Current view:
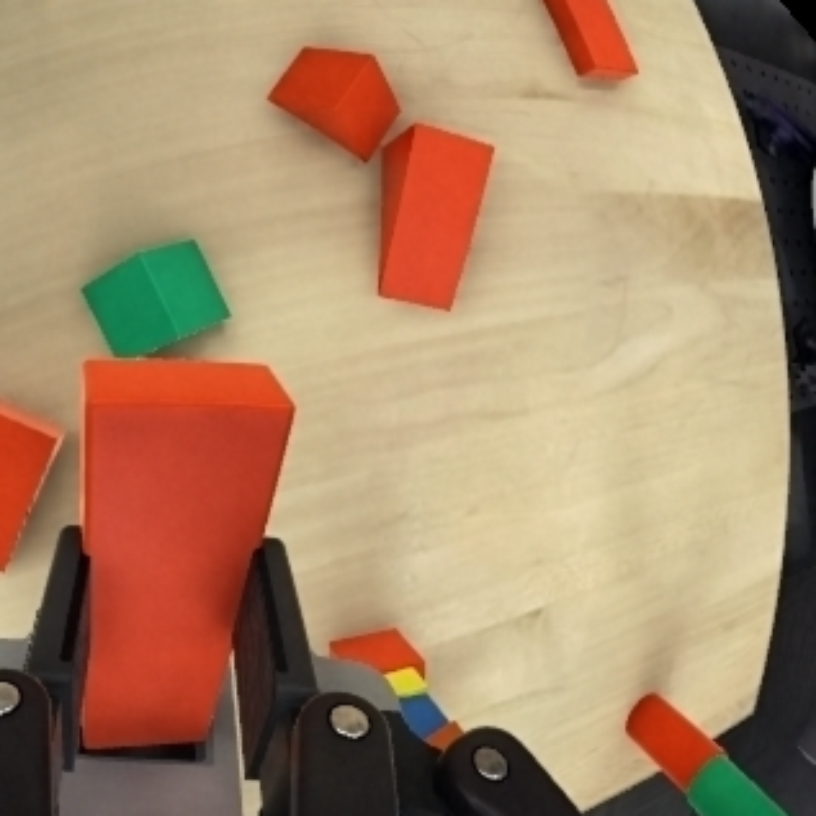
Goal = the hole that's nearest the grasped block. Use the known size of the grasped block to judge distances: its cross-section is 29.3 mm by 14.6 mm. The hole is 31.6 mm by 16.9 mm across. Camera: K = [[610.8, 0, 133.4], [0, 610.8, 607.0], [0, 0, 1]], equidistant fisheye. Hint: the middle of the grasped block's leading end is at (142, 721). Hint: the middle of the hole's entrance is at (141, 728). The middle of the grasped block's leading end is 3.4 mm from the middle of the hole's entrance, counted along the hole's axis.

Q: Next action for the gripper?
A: Roll the grasped block 7.6° clockwise, as seen from its tail end. Then push it straight in.

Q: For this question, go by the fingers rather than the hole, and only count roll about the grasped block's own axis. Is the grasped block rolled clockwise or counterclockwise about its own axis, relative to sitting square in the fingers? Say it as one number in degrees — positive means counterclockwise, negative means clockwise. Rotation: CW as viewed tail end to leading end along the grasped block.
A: 9.4
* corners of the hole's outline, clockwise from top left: (80, 696), (203, 703), (205, 761), (75, 754)
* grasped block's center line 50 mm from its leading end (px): (162, 572)
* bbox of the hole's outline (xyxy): [75, 696, 205, 761]
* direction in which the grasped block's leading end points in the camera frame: [-0.06, 0.68, 0.73]
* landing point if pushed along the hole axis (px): (141, 728)
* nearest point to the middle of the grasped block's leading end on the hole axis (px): (142, 721)
